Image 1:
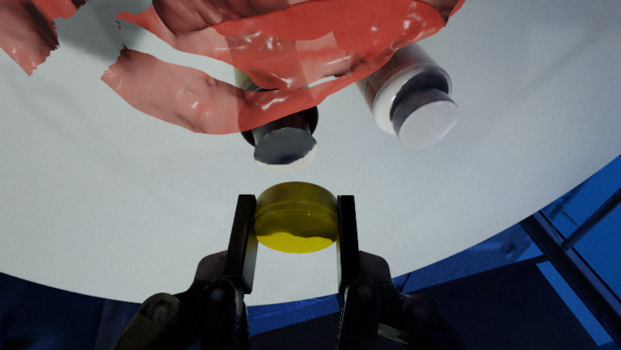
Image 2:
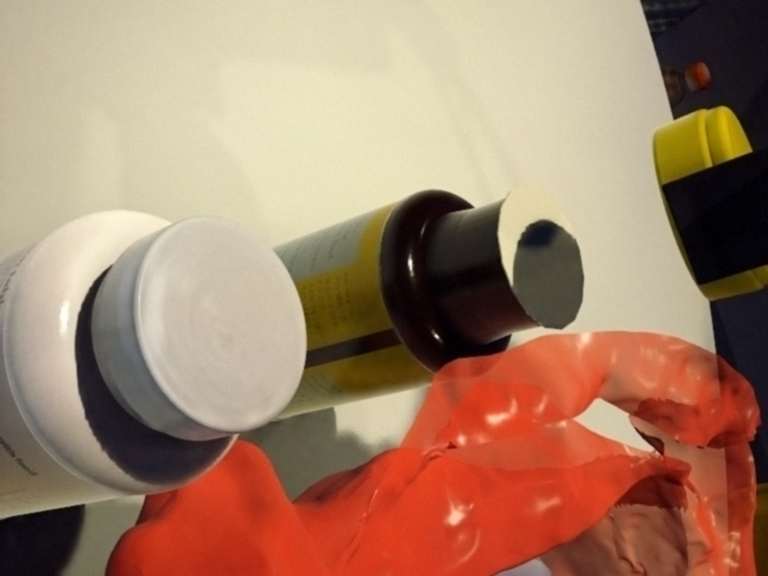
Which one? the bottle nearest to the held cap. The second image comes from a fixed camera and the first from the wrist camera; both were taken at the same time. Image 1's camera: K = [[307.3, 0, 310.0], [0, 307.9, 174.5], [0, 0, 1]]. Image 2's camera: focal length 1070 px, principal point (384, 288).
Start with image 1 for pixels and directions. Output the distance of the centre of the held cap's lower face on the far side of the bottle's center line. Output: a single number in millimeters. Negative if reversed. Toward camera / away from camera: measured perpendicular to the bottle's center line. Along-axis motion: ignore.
0

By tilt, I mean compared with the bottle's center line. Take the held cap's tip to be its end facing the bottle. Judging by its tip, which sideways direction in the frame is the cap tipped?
Right
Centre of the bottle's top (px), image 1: (286, 153)
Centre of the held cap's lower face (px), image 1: (297, 207)
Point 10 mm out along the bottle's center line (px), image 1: (289, 166)
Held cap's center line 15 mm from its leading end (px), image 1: (296, 234)
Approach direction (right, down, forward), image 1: [-0.21, -0.74, 0.64]
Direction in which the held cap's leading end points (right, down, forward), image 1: [0.01, -0.77, 0.64]
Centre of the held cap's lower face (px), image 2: (685, 213)
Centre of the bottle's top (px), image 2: (543, 256)
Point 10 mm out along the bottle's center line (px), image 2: (579, 245)
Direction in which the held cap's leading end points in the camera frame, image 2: [-0.85, 0.28, 0.45]
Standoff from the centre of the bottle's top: 37 mm
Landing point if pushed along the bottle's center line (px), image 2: (543, 254)
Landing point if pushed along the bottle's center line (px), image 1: (285, 153)
